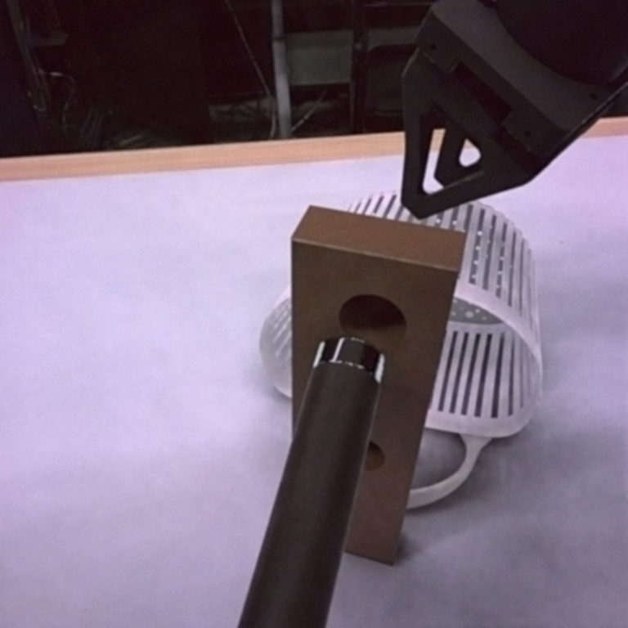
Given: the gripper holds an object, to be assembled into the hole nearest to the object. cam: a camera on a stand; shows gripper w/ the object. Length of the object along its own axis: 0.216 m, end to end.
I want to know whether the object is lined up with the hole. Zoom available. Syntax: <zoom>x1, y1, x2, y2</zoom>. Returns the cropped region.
<zoom>150, 210, 530, 590</zoom>
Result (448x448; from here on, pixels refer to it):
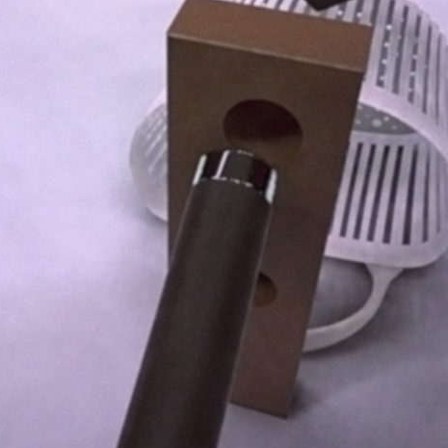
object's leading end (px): (239, 166)
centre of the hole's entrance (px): (262, 132)
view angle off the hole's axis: 42°
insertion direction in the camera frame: [0.29, -0.63, 0.72]
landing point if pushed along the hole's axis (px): (253, 129)
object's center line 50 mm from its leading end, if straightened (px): (174, 350)

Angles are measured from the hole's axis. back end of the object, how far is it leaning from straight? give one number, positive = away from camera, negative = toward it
+16°

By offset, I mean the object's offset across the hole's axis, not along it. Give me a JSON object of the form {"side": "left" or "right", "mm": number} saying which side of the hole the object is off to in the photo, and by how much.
{"side": "left", "mm": 2}
